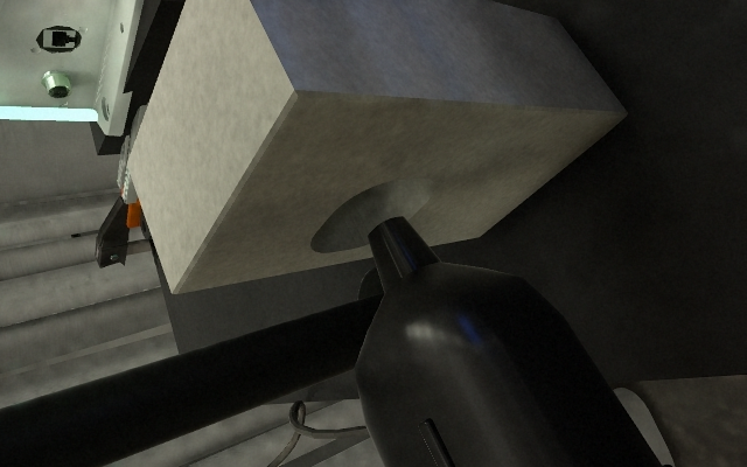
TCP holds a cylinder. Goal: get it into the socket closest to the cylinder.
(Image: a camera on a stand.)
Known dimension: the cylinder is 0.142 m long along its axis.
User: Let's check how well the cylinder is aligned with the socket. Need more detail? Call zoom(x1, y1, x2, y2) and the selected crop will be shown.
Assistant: zoom(100, 27, 540, 467)
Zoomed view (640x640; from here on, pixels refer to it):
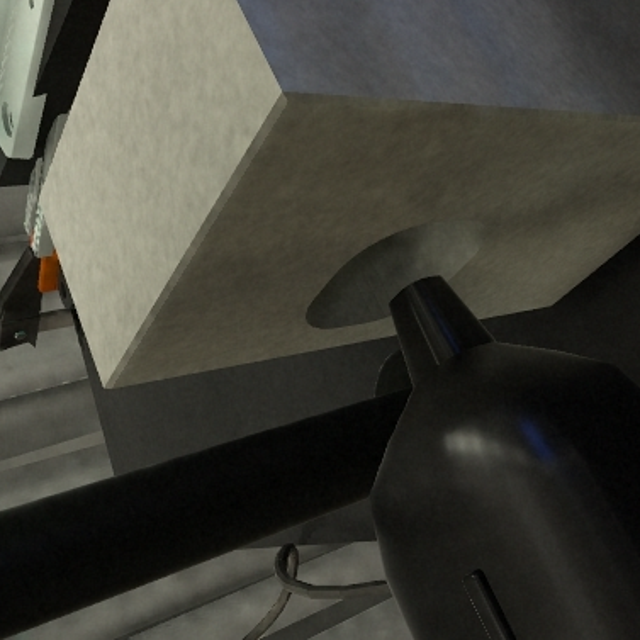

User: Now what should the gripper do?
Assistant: Shift the cylinder 1.6 mm to the left and 5.4 mm further from the camera. Then slide it straight in.

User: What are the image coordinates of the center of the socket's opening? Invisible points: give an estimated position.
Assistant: (397, 277)

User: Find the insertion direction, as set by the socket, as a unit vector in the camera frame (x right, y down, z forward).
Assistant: [-0.43, -0.84, 0.34]

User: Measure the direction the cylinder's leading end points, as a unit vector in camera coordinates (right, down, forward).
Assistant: [-0.44, -0.84, 0.32]

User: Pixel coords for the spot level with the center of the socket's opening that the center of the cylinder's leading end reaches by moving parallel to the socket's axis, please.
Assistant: (400, 262)

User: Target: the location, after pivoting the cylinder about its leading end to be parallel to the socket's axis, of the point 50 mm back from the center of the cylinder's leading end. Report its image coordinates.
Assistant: (568, 587)
